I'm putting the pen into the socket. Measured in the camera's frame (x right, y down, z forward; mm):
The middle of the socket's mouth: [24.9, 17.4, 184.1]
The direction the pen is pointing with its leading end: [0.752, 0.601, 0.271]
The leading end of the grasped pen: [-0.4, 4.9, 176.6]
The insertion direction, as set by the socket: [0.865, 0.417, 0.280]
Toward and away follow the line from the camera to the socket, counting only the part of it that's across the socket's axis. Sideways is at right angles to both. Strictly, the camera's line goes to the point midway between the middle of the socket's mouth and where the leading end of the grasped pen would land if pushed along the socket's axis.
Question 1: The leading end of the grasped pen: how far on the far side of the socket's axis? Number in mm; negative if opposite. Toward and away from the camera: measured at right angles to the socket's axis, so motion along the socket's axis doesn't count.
+1
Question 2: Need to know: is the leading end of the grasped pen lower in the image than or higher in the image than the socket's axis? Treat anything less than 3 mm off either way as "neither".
neither
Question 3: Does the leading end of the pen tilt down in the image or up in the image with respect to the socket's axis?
down
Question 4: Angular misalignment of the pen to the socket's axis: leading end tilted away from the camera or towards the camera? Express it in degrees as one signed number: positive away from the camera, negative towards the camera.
0
